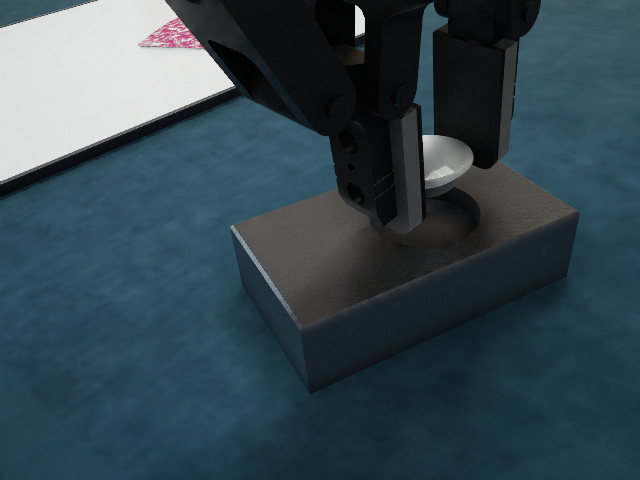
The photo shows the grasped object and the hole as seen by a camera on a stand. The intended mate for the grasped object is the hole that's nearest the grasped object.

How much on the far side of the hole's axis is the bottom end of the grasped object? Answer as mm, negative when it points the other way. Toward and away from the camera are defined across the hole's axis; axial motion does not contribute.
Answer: 2.6
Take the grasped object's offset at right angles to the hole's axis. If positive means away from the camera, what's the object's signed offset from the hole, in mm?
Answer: +2.6 mm
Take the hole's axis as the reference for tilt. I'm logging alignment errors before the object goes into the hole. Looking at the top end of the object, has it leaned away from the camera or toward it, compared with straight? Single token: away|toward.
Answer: away
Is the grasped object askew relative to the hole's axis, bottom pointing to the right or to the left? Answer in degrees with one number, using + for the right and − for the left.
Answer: 4
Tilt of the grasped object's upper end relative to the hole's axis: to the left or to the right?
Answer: Left
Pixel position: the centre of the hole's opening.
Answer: (423, 212)
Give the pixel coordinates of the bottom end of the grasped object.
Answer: (422, 181)
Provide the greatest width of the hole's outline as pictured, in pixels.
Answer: 113 px
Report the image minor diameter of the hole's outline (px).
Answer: 65 px
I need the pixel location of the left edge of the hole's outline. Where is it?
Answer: (367, 211)
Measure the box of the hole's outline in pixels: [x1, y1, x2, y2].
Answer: [367, 181, 480, 246]
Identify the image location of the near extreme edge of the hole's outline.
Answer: (422, 246)
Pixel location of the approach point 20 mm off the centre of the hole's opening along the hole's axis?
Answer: (424, 152)
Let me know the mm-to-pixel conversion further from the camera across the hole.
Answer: 2.0
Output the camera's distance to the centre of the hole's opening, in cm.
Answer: 18.5 cm
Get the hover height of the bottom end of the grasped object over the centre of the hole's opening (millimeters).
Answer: 9.1 mm
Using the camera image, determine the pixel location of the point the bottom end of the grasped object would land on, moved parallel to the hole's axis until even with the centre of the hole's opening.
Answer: (422, 207)
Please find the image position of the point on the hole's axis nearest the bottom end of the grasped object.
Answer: (423, 186)
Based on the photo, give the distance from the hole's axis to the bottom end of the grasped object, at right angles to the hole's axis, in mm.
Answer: 2.6 mm
